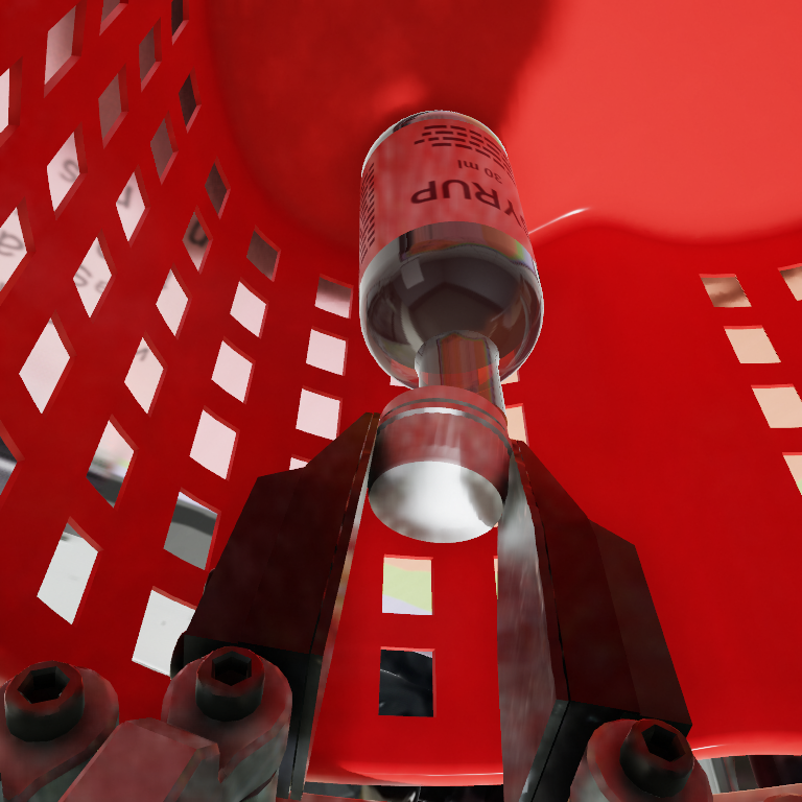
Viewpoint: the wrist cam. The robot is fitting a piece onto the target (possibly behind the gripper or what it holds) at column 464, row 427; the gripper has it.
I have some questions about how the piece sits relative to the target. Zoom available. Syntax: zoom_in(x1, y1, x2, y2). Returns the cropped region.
zoom_in(310, 340, 520, 550)
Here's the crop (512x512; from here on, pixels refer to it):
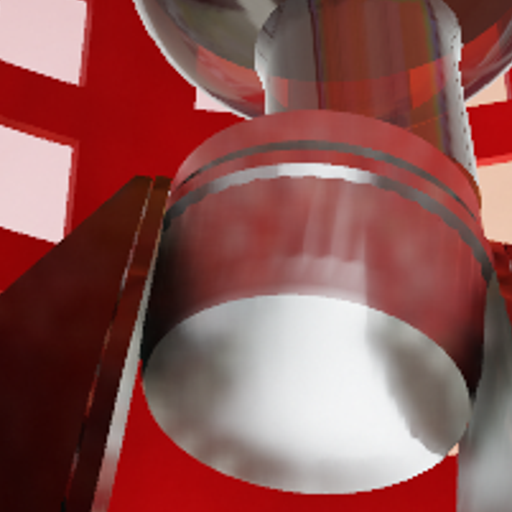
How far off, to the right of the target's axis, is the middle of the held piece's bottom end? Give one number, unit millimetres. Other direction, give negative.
-3.6
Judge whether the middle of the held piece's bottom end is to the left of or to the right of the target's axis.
left
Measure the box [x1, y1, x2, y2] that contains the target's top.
[274, 141, 480, 277]
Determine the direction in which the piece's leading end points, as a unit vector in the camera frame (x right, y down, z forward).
[0.11, -0.71, 0.70]
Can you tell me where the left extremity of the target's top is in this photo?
(271, 223)
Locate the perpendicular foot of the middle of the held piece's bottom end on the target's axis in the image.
(379, 239)
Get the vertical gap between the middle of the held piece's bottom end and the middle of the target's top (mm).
2.4 mm
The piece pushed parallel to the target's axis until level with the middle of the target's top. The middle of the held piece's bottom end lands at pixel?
(321, 192)
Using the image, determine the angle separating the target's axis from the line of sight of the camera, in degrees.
49°
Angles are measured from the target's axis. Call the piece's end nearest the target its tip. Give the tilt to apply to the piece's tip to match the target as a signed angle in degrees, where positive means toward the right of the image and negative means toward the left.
-8°
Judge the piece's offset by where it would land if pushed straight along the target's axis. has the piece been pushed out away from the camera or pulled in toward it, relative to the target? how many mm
pulled in toward the camera, 2.6 mm
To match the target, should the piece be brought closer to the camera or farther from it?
Farther
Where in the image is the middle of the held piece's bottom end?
(323, 219)
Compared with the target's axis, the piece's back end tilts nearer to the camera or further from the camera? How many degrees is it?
nearer, 2°
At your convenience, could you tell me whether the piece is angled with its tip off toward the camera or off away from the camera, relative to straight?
Away
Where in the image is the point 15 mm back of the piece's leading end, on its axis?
(305, 399)
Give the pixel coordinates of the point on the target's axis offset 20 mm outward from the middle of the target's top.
(405, 458)
